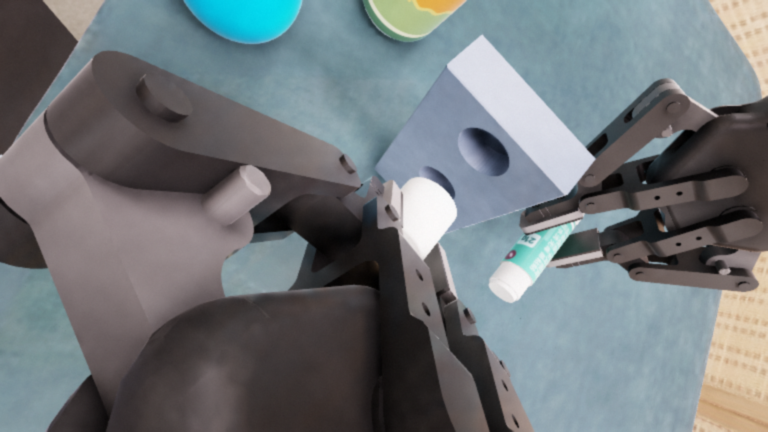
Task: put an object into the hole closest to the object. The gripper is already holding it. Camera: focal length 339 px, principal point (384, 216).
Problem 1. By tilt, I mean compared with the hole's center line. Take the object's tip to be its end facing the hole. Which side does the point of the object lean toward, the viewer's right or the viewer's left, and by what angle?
The viewer's left, 3°

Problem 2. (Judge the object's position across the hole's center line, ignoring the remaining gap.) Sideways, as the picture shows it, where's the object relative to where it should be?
Too far left

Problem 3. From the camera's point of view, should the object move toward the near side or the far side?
Toward the near side.

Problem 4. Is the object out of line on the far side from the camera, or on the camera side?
On the far side from the camera, 4.0 mm.

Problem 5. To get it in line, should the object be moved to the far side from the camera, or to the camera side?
To the camera side, 4.0 mm.

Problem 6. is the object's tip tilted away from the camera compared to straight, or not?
yes

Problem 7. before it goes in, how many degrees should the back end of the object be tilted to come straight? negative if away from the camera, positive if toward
-9°
